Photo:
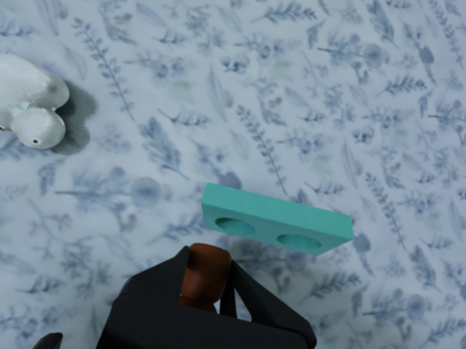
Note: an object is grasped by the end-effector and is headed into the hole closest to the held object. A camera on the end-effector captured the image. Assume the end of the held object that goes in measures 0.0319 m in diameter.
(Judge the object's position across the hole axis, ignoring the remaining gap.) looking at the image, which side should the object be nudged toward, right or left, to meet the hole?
right
